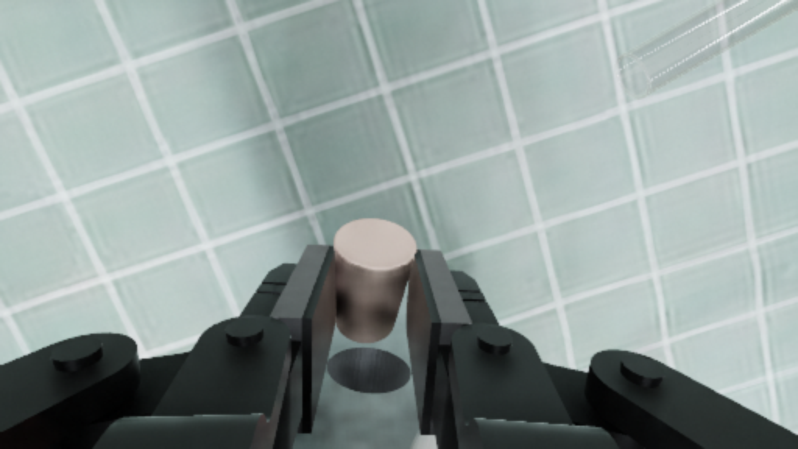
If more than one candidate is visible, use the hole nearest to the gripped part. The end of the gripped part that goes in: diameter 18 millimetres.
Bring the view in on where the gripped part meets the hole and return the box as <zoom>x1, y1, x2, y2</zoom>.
<zoom>240, 169, 520, 449</zoom>
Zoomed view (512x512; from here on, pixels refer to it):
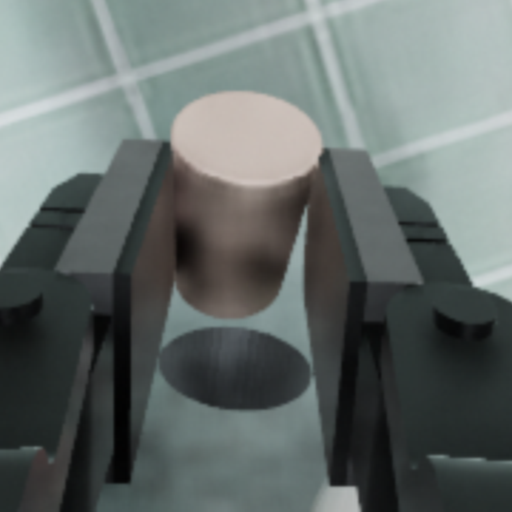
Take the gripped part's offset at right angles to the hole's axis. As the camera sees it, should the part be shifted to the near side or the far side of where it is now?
the near side
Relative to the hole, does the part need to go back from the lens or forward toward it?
Forward toward the lens, 6.9 mm.
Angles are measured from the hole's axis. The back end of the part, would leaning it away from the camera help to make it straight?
Yes
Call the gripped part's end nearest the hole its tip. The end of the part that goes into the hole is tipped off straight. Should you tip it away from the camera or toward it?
toward
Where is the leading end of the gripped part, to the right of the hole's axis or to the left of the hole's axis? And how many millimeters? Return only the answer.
2.7 mm left
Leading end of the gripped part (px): [228, 277]
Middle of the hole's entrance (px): [235, 364]
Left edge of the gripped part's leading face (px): [173, 270]
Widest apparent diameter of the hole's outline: 153 px
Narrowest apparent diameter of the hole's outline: 83 px
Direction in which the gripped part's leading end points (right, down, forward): [-0.14, 0.81, 0.58]
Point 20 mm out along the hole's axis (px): [253, 230]
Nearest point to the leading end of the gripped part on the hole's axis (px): [244, 300]
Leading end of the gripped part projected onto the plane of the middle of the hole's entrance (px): [220, 337]
